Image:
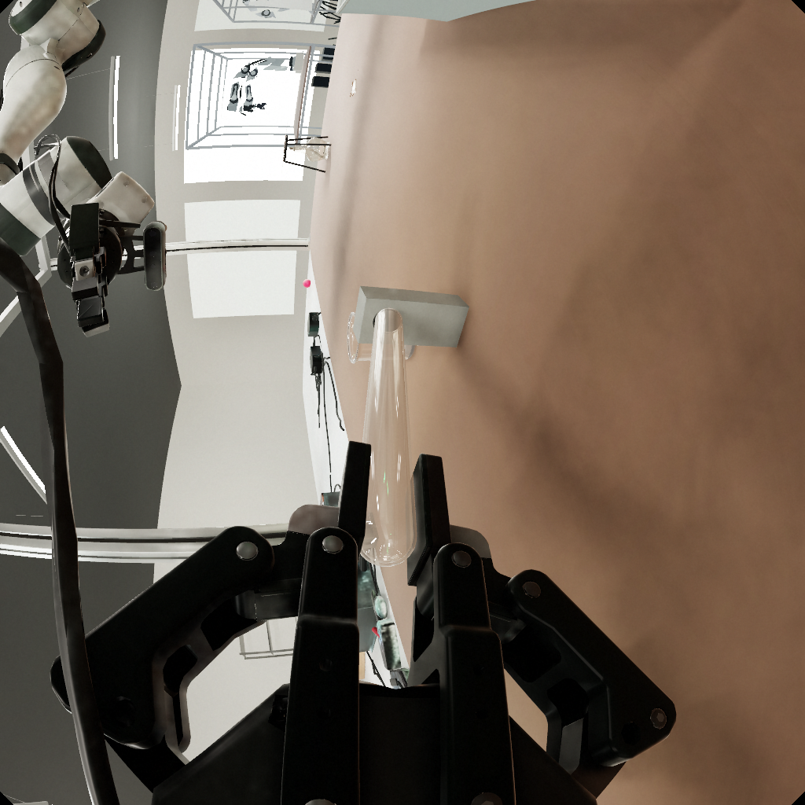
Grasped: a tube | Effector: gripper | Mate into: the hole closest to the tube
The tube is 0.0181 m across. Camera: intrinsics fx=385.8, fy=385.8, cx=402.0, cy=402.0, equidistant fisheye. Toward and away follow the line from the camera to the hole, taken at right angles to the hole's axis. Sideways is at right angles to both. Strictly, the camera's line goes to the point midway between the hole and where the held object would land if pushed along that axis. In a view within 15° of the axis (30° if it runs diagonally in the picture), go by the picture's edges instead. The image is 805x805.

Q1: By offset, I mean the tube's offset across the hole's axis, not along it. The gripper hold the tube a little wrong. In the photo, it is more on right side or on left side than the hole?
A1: Right side
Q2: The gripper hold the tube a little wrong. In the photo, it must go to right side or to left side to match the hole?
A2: Left side
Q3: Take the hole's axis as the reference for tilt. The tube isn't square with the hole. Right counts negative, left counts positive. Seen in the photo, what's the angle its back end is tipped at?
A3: 10°
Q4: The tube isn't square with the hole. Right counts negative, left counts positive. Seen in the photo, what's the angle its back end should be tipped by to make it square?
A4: -10°
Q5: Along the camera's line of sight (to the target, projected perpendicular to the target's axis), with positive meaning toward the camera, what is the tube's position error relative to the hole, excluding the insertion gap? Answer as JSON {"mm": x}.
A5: {"mm": 1.5}
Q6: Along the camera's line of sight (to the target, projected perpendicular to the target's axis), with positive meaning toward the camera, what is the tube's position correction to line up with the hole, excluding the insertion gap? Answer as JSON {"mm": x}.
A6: {"mm": -1.5}
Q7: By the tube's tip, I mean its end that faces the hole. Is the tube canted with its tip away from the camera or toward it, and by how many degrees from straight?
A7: Tip away from the camera, 13°
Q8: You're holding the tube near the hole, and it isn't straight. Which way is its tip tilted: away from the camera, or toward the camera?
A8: away
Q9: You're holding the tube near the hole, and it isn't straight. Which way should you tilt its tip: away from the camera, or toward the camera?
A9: toward
